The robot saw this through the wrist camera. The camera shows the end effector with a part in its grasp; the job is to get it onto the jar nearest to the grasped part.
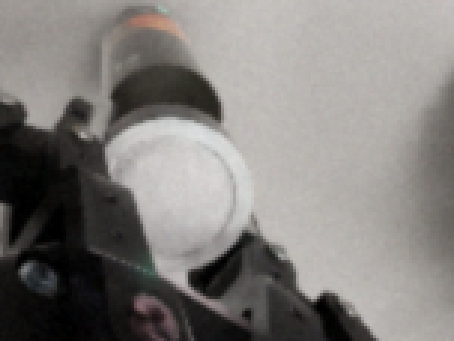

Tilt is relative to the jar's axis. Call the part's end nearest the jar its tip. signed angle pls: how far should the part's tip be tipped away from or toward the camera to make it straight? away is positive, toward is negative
-8°
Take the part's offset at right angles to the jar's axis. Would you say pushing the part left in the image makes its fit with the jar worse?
Yes
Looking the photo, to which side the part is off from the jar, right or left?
Left
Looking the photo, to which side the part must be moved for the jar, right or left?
Right
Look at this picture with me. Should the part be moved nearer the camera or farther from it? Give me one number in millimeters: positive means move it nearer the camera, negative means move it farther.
-2 mm
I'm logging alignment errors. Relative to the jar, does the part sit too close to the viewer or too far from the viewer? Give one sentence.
It sits too close to the viewer.
